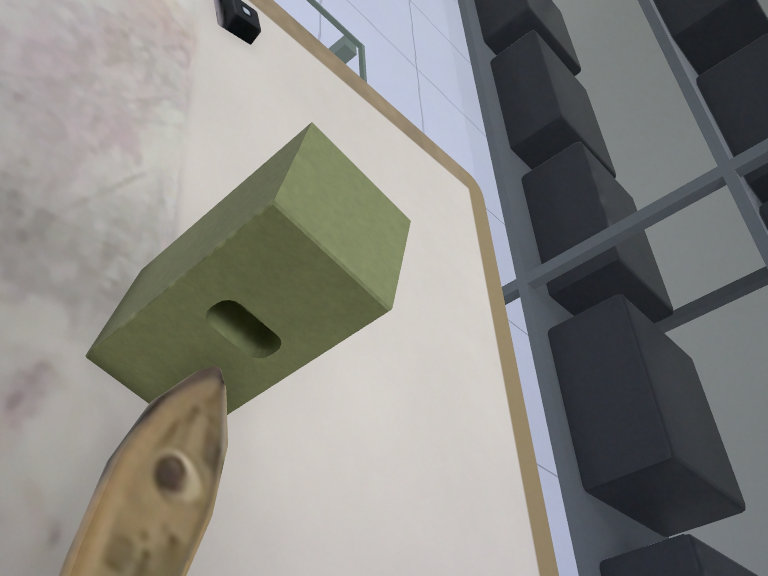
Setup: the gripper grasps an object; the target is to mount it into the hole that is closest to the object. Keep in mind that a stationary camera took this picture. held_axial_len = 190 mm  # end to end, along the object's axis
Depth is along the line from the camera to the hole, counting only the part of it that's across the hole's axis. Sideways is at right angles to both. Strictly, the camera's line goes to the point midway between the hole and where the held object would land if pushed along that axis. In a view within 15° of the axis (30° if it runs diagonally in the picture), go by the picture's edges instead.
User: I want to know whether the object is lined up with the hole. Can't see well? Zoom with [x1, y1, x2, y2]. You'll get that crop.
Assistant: [60, 230, 400, 570]
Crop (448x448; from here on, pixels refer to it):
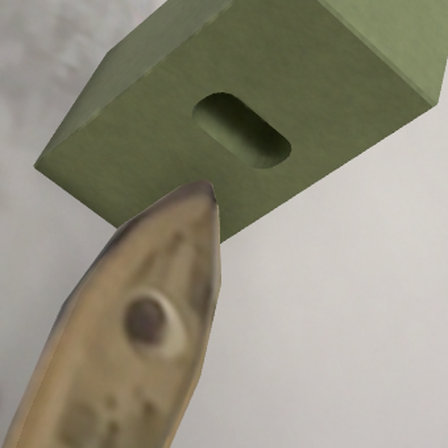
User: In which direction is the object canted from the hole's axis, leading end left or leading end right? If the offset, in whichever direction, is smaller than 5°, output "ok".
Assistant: ok
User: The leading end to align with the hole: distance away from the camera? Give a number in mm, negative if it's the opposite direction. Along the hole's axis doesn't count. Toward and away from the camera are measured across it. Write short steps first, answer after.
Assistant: Leading end at (201, 186), hole at (241, 131)
Gap along the axis ≈ 11.0 mm
Pushed straight in, it lands at (220, 144)
Its miss has a component of 19.7 px away from the camera
Scale that way ≈ 3.97 px/mm
Offset = 19.7 / 3.97 = 5.0 mm
So: -5.0
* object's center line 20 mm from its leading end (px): (166, 270)
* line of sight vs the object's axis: 45°
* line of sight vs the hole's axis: 45°
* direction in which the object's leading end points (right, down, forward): [0.10, -0.58, 0.81]
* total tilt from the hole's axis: 3°
